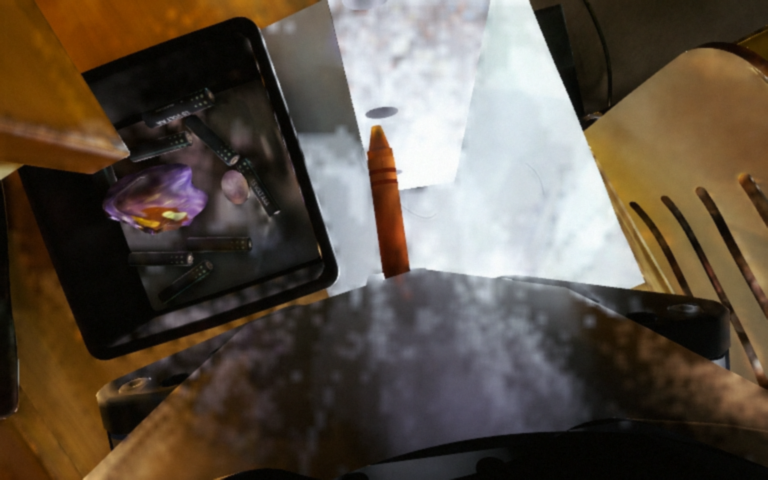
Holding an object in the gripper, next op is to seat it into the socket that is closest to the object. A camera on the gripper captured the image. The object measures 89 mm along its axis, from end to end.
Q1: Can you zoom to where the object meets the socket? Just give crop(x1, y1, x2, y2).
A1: crop(300, 100, 440, 240)
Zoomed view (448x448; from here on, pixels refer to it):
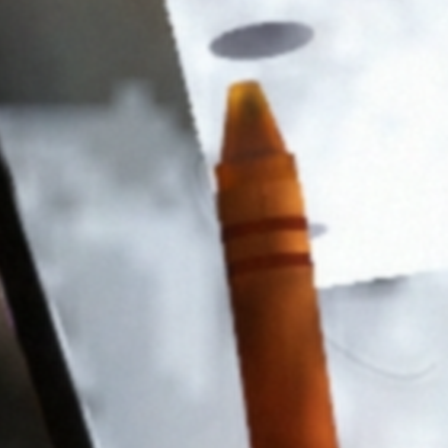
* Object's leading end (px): [243, 83]
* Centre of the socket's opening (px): [261, 41]
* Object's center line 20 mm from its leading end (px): [263, 227]
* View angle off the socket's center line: 56°
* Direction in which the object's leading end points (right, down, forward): [-0.14, -0.99, 0.07]
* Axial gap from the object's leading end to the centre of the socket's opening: 3.4 mm
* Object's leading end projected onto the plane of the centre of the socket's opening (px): [240, 61]
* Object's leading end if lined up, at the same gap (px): [265, 63]

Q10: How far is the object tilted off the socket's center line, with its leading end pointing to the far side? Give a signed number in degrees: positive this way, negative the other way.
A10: -14

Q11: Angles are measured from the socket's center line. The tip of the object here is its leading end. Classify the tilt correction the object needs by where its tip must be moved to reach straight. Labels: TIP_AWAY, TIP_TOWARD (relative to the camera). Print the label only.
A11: TIP_AWAY

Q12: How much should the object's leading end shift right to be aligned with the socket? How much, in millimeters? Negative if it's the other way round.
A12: 3.2

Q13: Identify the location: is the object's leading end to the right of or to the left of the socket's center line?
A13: Left

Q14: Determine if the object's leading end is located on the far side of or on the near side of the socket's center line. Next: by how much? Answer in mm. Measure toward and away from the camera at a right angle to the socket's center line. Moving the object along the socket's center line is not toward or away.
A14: 3.8 mm to the far side

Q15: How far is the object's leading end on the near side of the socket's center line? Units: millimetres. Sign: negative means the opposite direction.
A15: -3.8
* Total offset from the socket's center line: 4.9 mm
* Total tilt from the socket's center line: 14°
